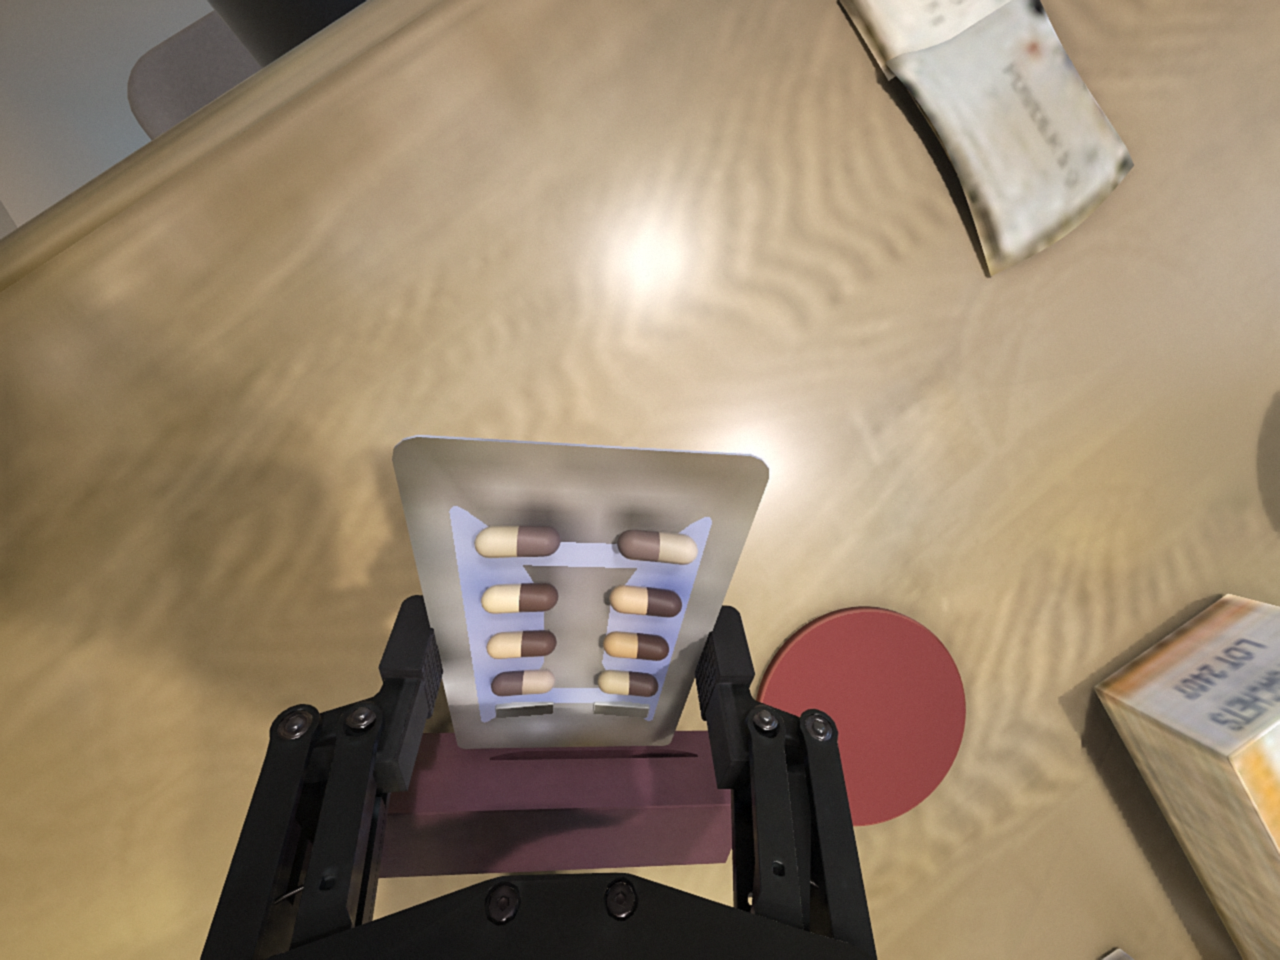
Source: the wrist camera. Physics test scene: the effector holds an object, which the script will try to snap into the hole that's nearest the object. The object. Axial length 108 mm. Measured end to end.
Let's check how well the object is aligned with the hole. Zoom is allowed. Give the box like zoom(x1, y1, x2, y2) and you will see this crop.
zoom(400, 290, 1030, 920)
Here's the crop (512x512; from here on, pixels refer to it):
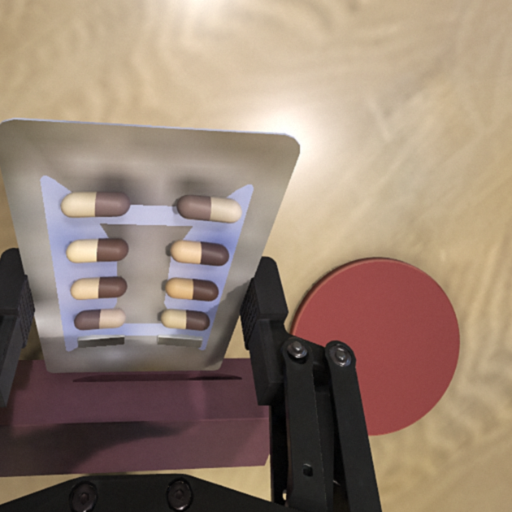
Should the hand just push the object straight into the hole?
Not yet. Tilt the object's back end 9.7° away from the viewer, pivoting on its leading end. Move the object 9 mm to the right. Then guide it straight in.
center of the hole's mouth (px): (159, 377)
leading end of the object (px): (135, 371)
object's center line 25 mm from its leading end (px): (138, 337)
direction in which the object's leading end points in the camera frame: [-0.12, 0.75, 0.65]
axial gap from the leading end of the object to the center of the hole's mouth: 3 mm
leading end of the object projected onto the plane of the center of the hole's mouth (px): (135, 376)
